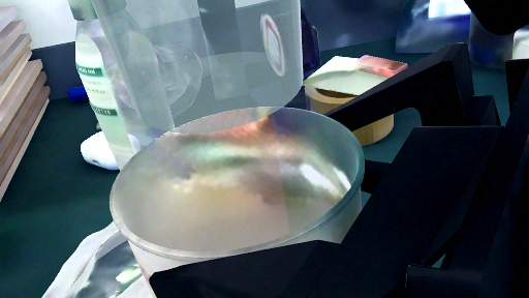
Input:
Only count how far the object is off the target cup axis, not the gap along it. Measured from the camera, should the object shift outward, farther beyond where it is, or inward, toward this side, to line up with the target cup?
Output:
Outward
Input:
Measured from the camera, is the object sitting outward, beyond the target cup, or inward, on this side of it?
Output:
Inward
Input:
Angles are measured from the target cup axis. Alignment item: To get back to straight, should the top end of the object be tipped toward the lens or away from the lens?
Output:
The top end should be tipped 2° away from the lens.
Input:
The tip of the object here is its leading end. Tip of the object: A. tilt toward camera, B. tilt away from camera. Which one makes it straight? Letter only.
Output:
A
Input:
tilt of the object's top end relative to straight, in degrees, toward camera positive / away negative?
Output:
+2°
